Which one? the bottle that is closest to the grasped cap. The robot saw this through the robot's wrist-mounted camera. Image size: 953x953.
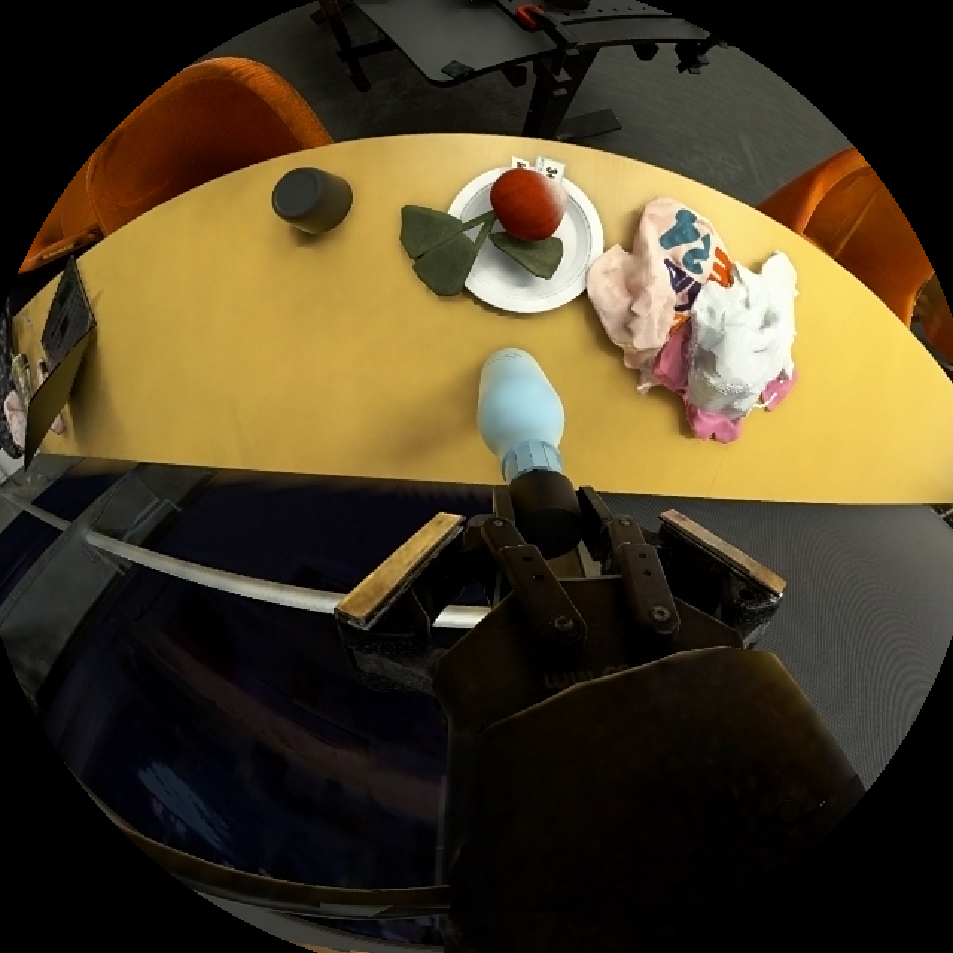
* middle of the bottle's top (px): (537, 492)
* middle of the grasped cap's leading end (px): (539, 498)
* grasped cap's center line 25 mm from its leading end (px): (546, 533)
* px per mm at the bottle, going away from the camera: 1.6
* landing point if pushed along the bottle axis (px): (538, 494)
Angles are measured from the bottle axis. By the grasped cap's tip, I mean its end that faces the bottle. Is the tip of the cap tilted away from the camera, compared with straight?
No
